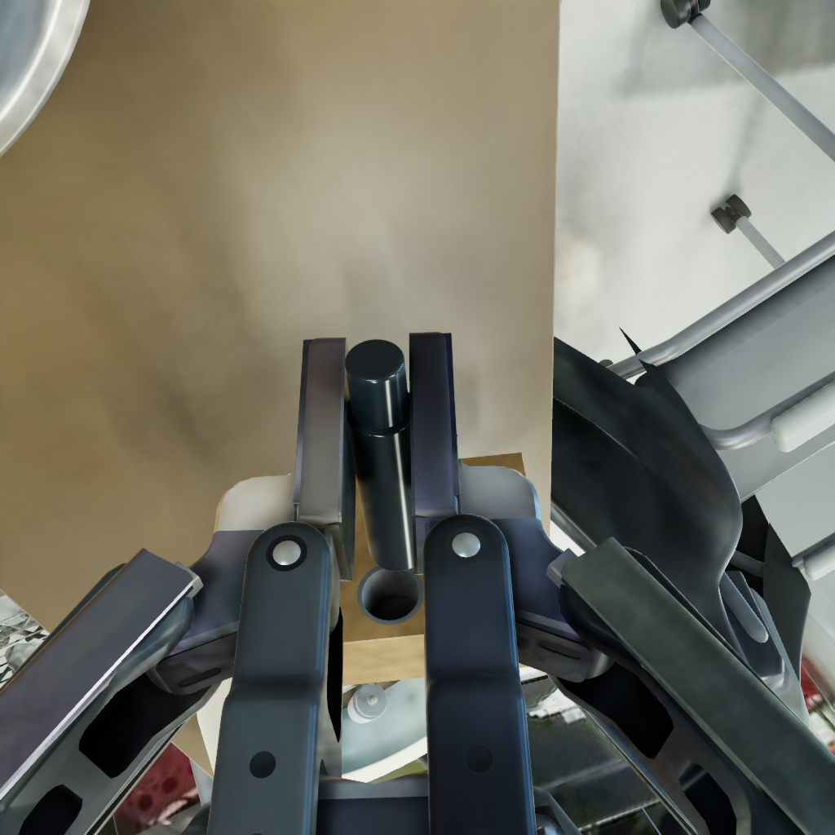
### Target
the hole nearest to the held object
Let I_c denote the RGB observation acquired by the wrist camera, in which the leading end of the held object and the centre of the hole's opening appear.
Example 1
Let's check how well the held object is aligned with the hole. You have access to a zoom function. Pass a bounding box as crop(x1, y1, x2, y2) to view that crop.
crop(230, 380, 600, 750)
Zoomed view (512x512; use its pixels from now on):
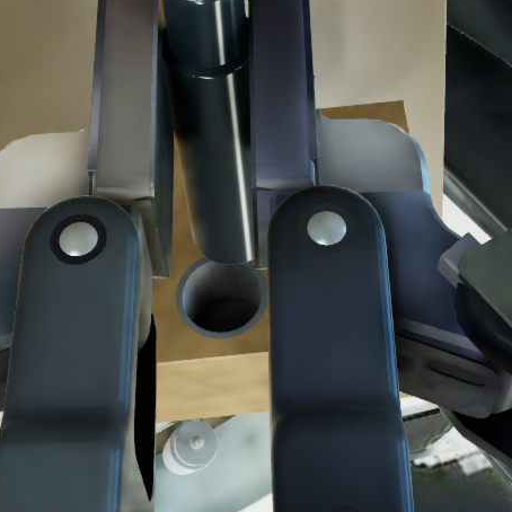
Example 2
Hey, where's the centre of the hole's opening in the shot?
[221, 295]
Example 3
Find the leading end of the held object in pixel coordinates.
[232, 230]
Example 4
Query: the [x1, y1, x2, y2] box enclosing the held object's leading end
[192, 196, 273, 265]
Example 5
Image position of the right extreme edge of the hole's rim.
[261, 287]
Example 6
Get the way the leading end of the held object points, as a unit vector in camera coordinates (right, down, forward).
[0.05, 0.65, 0.75]
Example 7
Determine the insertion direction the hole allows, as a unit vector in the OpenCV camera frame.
[0.06, 0.60, 0.80]
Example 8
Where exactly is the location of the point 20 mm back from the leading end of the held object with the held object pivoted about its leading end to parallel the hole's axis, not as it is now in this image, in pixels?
[221, 157]
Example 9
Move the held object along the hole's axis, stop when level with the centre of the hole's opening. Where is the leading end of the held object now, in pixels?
[247, 319]
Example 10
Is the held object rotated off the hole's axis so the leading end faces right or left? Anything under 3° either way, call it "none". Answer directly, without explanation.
none
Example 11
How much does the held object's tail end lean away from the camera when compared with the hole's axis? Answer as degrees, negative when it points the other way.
3.6
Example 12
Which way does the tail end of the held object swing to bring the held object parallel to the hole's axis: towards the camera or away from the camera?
towards
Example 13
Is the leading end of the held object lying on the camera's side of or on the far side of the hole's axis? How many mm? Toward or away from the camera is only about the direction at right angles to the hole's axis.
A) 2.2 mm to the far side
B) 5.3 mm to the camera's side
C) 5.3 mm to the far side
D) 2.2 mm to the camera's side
B
